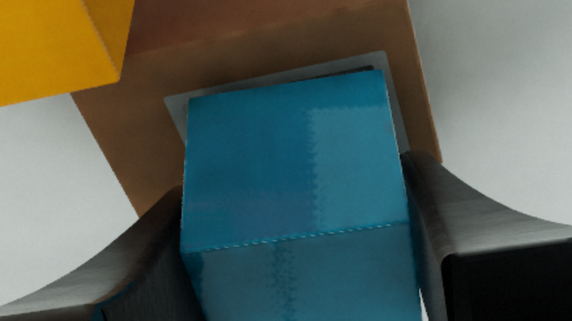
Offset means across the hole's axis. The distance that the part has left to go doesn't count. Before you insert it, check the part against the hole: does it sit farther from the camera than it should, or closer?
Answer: Closer

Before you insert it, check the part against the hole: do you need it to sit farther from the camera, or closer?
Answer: Farther

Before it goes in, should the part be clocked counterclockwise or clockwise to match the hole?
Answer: counterclockwise

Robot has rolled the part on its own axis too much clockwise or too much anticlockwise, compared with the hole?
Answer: clockwise

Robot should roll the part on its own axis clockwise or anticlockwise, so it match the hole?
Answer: anticlockwise
